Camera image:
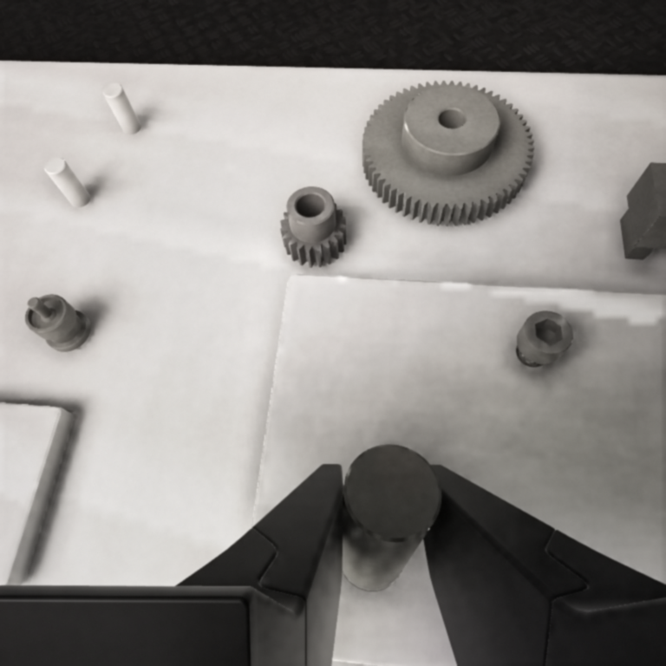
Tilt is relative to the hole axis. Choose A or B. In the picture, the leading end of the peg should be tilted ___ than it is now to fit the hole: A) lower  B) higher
B
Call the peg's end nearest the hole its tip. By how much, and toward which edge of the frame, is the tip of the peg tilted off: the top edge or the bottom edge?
10° toward the bottom edge
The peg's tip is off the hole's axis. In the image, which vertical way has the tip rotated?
Down
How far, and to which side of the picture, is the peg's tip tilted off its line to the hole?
3° to the left
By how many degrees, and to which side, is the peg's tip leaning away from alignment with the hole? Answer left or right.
3 degrees, left
